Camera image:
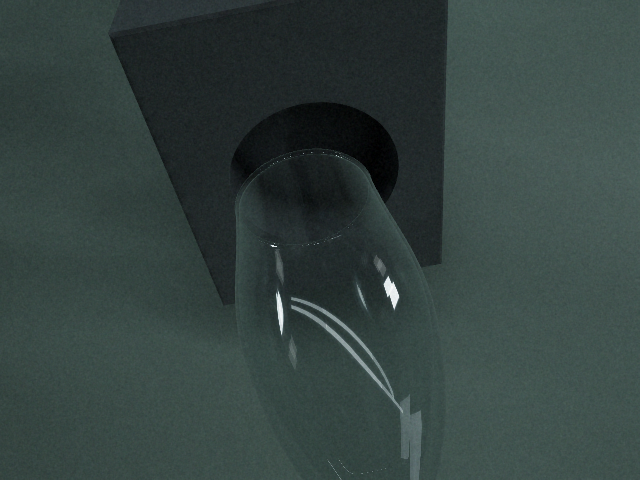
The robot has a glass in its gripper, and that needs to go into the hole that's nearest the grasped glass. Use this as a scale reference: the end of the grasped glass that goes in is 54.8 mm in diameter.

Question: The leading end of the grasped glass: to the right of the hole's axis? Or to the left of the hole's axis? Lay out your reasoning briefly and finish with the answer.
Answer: Leading end at (304, 201), hole at (315, 178)
Gap along the axis ≈ 4.4 mm
Pushed straight in, it lands at (303, 193)
Its miss has a component of 14.2 px left
Scale that way ≈ 2.82 px/mm
Offset = 14.2 / 2.82 = 5.0 mm
Final answer: left
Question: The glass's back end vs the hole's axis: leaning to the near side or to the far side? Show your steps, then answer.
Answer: Leading end at (304, 201)
50 mm back along its center line: (335, 323)
If it were straight, that would be at (323, 311)
The difference has a component of 14.7 px to the far side
At about 2.13 px/mm, that's 14.7 / 2.13 = 6.9 mm
Its back end leans asin(6.9 / 50) = 8° that way, so its leading end points to the near side
Final answer: far side
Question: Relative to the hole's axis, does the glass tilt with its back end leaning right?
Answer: yes
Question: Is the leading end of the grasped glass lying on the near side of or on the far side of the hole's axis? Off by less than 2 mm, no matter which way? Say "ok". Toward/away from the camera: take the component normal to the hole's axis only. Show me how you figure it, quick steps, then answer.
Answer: Leading end at (304, 201), hole at (315, 178)
Gap along the axis ≈ 4.4 mm
Pushed straight in, it lands at (303, 193)
Its miss has a component of 12.3 px to the far side
Scale that way ≈ 2.23 px/mm
Offset = 12.3 / 2.23 = 5.5 mm
Final answer: far side
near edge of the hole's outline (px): (302, 103)
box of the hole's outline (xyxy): [229, 102, 398, 240]
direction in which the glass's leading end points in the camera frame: [-0.20, -0.76, 0.61]
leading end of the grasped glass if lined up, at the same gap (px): (316, 186)
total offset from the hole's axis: 7.5 mm
